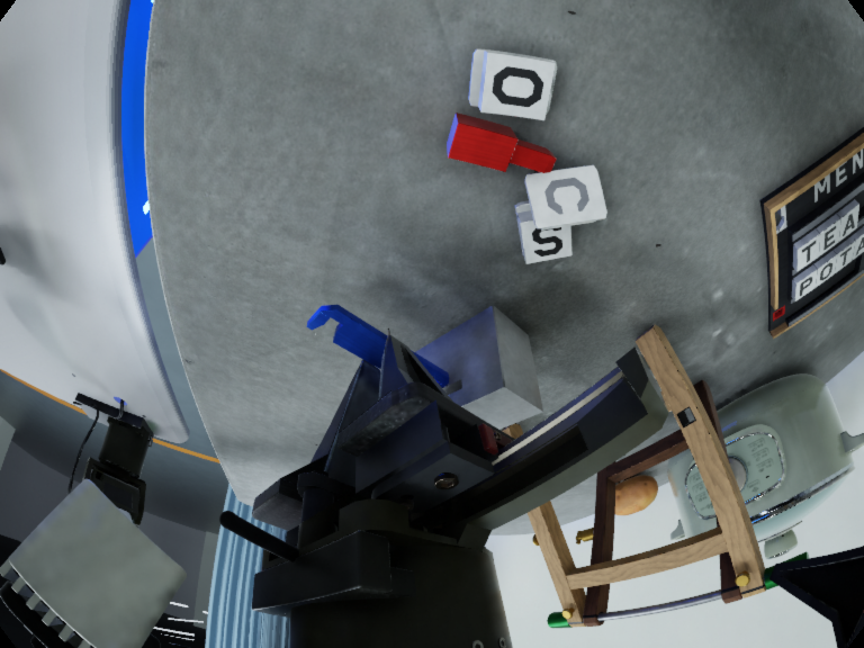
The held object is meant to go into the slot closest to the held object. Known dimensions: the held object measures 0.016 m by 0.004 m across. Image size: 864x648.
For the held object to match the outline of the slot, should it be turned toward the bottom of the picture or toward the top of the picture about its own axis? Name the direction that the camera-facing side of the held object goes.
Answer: Down

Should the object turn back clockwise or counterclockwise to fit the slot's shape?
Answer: clockwise

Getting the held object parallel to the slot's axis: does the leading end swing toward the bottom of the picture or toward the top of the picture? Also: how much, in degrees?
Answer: 0°

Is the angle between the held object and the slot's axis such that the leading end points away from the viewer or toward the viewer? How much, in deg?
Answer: 0°

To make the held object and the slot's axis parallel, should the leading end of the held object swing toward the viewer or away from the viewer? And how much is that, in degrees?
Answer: 0°

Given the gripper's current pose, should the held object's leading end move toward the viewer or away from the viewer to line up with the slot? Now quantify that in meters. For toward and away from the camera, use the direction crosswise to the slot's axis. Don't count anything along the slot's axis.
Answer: 0.0038 m toward
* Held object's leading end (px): [441, 385]
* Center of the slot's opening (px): [448, 389]
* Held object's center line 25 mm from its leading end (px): [406, 366]
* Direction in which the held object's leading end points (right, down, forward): [0.69, 0.48, 0.54]
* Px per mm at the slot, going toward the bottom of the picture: 1.9
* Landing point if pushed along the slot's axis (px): [444, 387]
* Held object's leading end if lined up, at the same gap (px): [445, 388]
